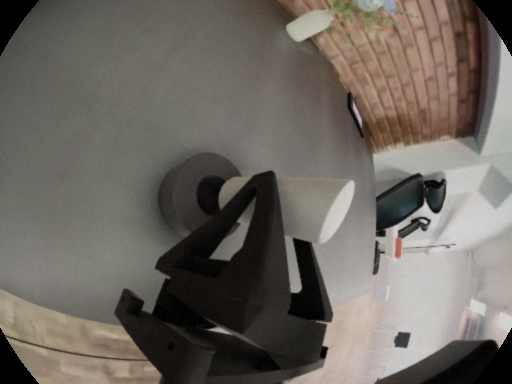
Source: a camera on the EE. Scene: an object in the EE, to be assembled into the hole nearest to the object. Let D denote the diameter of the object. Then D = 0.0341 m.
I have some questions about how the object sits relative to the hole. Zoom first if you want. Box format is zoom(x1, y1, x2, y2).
zoom(150, 40, 420, 310)
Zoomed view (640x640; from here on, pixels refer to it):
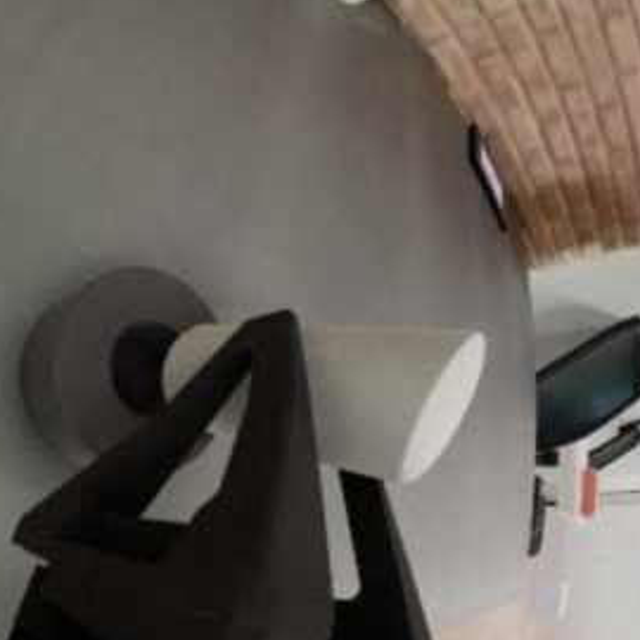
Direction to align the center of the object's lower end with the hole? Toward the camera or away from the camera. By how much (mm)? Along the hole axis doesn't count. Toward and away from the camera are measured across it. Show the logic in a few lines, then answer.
Leading end at (204, 376), hole at (153, 369)
Gap along the axis ≈ 20.2 mm
Pushed straight in, it lands at (169, 381)
Its miss has a component of 13.6 px away from the camera
Scale that way ≈ 2.29 px/mm
Offset = 13.6 / 2.29 = 5.9 mm
So: toward, 5.9 mm
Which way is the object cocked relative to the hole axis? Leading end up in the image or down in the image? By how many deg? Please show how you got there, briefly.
Leading end at (204, 376)
50 mm back along its center line: (324, 394)
If it were straight, that would be at (330, 358)
The difference has a component of 33.2 px down in the image
At about 3.93 px/mm, that's 33.2 / 3.93 = 8.4 mm
Its rear end leans asin(8.4 / 50) = 10° that way, so its leading end points up in the image
So: up, 10°
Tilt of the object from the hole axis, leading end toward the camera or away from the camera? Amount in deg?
away, 4°
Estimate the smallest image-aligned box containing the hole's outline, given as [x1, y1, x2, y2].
[110, 320, 192, 418]
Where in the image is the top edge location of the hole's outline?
(146, 320)
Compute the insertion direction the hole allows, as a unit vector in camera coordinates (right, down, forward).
[-0.71, 0.11, 0.70]
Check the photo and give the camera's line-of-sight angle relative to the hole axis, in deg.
34°
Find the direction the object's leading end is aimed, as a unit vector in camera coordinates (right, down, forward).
[-0.67, -0.06, 0.74]
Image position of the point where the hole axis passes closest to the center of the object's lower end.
(188, 362)
